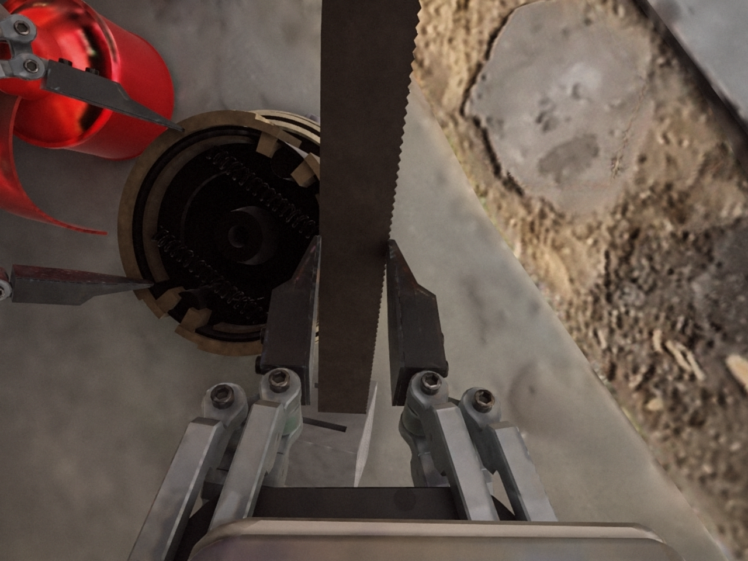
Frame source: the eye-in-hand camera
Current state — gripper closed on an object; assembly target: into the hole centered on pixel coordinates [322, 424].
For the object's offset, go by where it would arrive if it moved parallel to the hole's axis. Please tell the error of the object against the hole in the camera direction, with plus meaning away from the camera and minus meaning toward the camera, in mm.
-9.3 mm

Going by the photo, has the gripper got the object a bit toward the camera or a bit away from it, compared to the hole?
A bit toward the camera, 9.3 mm.

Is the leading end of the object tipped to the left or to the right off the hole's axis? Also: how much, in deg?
0°

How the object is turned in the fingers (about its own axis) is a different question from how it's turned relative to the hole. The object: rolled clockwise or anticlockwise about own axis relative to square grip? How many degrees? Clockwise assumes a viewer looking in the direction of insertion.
clockwise, 1°

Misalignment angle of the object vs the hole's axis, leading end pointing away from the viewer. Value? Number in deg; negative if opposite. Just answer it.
+10

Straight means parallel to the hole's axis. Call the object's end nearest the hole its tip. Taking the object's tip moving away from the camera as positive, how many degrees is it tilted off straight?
10°

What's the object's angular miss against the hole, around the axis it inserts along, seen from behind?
13 degrees counterclockwise

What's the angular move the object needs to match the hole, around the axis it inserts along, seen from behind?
13 degrees clockwise

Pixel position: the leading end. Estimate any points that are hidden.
(342, 411)

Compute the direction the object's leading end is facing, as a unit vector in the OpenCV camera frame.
[-0.09, 0.73, 0.68]

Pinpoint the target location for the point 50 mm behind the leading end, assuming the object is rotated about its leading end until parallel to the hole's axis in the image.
(347, 336)

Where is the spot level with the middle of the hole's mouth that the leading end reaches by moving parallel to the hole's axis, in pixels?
(340, 438)
